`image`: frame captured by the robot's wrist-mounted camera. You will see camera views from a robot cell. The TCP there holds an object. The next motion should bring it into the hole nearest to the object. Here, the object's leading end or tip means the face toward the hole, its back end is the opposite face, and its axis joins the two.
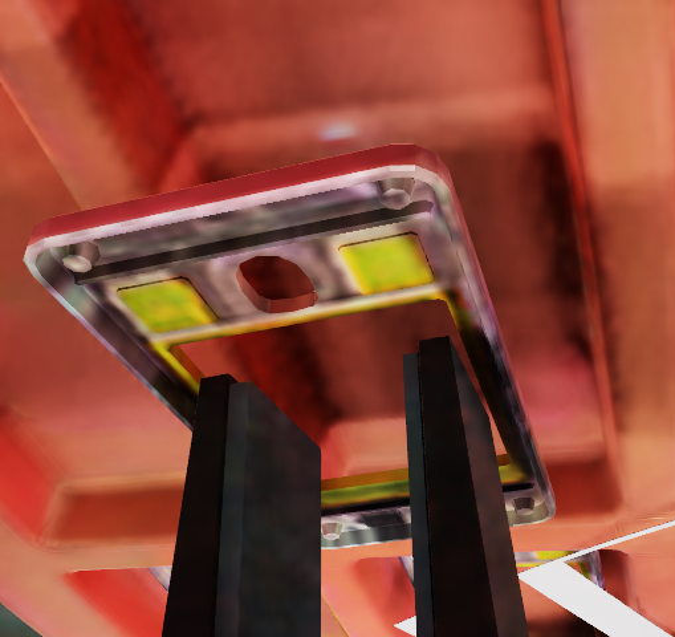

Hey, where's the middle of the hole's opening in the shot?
(396, 310)

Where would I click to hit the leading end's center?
(354, 393)

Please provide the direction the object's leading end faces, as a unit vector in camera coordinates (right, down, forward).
[-0.03, -0.81, 0.59]

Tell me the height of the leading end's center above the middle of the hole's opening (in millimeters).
16 mm

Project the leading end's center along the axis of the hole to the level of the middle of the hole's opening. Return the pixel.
(371, 318)

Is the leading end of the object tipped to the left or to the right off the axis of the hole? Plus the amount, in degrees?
left, 9°

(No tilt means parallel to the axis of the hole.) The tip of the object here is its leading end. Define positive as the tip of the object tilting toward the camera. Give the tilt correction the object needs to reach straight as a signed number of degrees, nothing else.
-8

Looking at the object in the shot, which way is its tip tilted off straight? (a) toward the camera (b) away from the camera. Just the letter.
a

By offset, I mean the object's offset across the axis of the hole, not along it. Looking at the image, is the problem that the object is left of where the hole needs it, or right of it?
It's left of it.

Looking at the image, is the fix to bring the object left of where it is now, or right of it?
The fix is to bring it right.

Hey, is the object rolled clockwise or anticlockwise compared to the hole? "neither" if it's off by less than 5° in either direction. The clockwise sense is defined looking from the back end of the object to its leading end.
neither

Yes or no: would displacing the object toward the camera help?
Yes

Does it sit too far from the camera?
Yes.
